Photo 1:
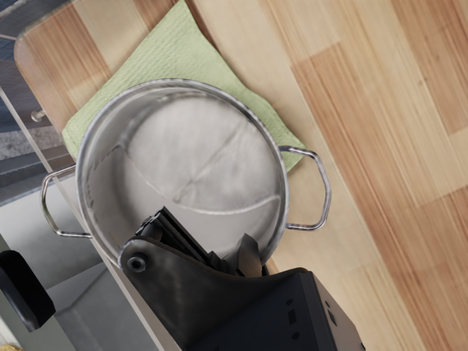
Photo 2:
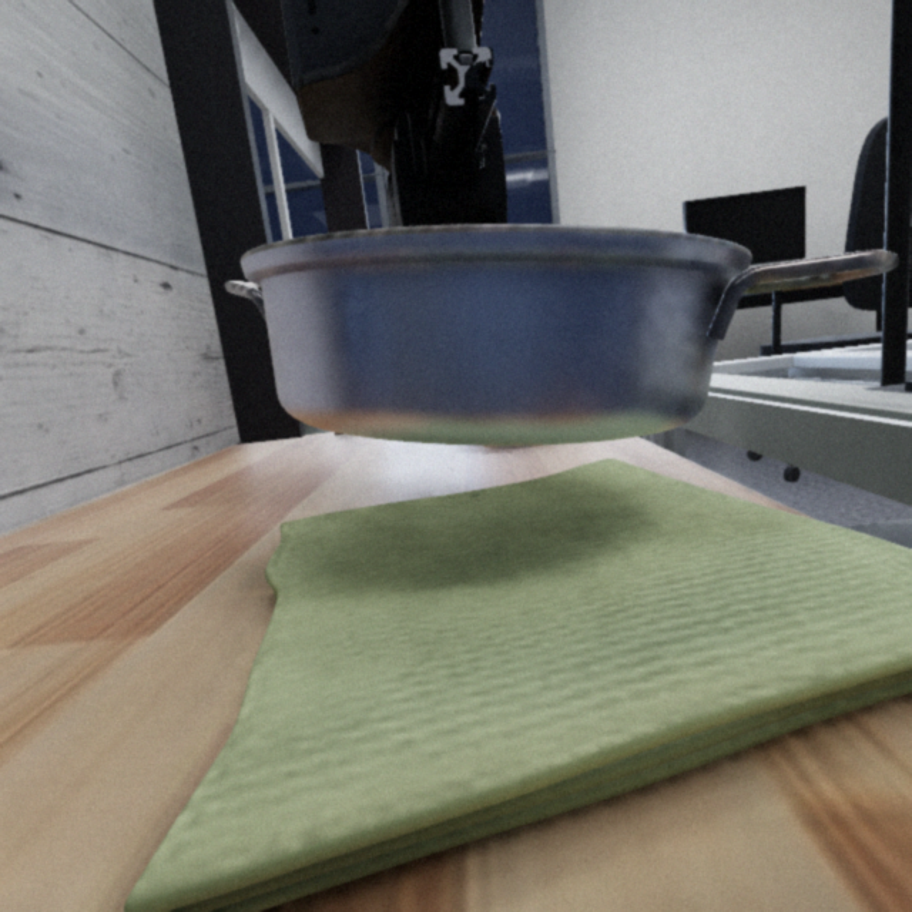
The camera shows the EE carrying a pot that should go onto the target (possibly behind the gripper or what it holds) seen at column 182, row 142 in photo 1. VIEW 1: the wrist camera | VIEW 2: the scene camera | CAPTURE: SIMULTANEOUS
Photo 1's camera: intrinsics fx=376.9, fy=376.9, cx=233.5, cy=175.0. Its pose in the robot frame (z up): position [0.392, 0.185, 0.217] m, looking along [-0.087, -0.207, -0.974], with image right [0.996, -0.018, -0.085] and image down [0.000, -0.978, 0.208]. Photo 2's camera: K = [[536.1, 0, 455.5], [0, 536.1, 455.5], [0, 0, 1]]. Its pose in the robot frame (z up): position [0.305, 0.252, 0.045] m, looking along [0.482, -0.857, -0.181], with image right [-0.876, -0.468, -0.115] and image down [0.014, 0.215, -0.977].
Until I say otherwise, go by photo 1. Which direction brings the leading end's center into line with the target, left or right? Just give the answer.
Left

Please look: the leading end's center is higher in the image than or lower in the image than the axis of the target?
Lower

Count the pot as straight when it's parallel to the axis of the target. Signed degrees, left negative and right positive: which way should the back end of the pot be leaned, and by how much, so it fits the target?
+7.0°

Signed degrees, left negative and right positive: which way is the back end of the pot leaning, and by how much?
-7.0°

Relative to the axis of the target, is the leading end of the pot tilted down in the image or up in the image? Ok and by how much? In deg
Up, 1.2°

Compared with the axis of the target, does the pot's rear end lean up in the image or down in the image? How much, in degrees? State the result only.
Down, 1.2°
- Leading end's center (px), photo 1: (196, 178)
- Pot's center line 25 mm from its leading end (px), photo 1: (179, 191)
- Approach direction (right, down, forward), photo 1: [0.09, -0.21, 0.97]
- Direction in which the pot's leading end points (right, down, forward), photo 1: [0.21, -0.22, 0.95]
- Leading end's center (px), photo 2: (487, 409)
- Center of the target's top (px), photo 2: (523, 544)
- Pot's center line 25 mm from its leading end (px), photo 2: (488, 292)
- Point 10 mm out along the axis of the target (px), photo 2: (518, 495)
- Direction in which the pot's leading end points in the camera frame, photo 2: [0.00, 0.97, 0.22]
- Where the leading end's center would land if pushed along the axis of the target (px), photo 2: (498, 517)
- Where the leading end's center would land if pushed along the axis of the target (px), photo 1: (204, 168)

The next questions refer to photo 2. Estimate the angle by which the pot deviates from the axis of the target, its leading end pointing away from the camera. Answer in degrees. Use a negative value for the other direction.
1.9

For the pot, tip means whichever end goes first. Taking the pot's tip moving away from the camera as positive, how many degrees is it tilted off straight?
1.9°
